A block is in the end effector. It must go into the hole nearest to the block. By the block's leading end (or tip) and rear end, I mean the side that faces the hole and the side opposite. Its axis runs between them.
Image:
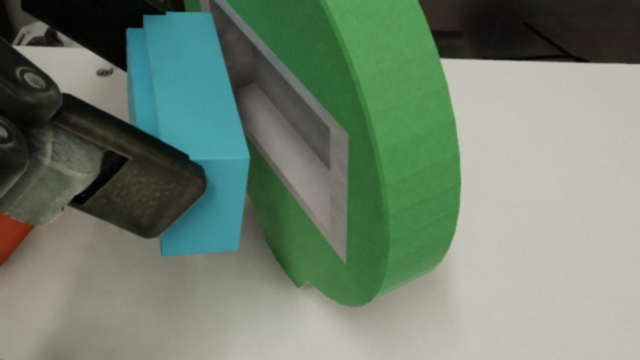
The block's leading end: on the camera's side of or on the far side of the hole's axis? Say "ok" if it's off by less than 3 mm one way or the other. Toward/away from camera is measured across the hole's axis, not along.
ok
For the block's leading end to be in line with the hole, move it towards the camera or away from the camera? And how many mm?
0 mm
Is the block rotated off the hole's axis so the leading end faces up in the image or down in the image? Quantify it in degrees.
19 deg down
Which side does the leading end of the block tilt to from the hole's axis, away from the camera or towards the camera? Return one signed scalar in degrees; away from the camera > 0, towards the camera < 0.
-5
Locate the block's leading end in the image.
(223, 124)
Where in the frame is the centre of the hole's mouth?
(266, 108)
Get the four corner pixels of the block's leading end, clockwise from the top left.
(211, 12), (250, 157), (238, 251), (205, 101)
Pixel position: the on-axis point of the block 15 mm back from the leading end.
(167, 125)
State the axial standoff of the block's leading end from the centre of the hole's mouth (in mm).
13
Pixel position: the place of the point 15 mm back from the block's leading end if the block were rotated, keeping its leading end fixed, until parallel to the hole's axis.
(171, 143)
